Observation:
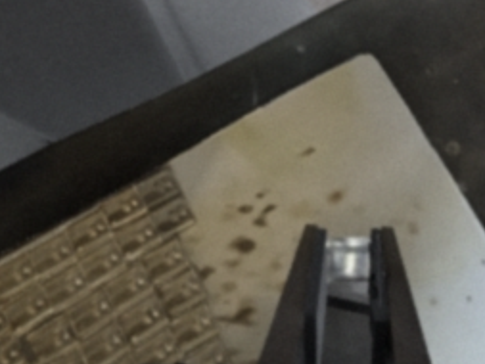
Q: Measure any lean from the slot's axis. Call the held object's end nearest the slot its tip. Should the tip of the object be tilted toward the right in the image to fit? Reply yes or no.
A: no
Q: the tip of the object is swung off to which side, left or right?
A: right
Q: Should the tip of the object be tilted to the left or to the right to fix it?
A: The tip should be tilted to the left.
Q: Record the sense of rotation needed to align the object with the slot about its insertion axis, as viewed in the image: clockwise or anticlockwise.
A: clockwise
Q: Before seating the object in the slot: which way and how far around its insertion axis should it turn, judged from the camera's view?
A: clockwise 9°
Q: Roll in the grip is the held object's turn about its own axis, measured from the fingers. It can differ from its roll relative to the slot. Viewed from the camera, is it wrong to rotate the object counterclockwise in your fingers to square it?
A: Yes
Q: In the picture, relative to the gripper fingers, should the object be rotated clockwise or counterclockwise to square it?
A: It should be rotated clockwise.
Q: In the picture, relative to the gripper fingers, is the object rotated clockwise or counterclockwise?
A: It's rotated counterclockwise.
